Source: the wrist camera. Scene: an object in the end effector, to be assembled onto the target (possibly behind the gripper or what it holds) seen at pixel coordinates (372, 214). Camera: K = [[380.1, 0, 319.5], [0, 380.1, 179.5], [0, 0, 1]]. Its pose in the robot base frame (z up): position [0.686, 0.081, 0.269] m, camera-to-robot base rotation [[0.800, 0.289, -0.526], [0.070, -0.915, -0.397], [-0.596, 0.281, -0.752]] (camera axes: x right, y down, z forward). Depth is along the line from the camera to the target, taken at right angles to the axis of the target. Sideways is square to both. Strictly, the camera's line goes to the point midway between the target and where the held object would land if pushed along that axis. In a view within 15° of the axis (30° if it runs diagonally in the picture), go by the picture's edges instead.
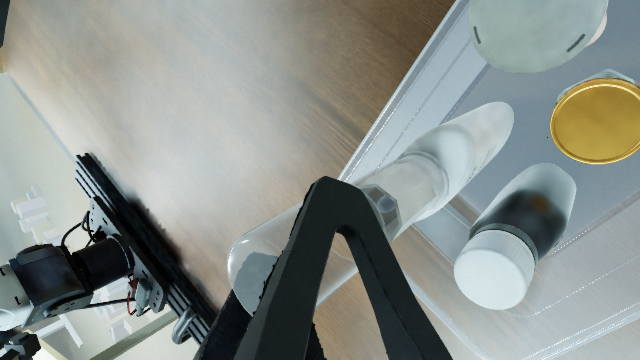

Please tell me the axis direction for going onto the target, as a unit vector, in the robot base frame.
[0.00, 0.00, -1.00]
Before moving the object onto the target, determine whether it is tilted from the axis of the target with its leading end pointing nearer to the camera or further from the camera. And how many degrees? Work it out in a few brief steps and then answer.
If it were straight, the object would be seen about 41° from end-on
It's seen about 41° from end-on
Its tail end leans 41 - 41 = 0°
=> 0°
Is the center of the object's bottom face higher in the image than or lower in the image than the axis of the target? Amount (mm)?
2.4 mm higher
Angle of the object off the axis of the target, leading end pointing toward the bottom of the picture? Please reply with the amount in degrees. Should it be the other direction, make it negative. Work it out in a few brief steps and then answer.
Leading end at [347, 223]
30 mm back along its center line: [297, 259]
If it were straight, that would be at [296, 258]
The difference has a component of 1.5 px toward the bottom of the picture
At about 3.2 px/mm, that's 1.5 / 3.2 = 0.5 mm
Its tail end leans asin(0.5 / 30) = 1° that way, so its leading end points toward the top of the picture
=> -1
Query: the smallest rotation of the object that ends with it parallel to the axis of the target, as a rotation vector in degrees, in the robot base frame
[0, -1, 0]
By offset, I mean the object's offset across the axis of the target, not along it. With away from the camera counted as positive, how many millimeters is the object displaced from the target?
2.9 mm
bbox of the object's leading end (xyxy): [313, 183, 385, 261]
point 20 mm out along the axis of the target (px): [344, 233]
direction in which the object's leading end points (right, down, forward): [0.58, -0.29, 0.76]
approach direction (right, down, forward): [0.60, -0.28, 0.75]
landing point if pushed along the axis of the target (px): [363, 212]
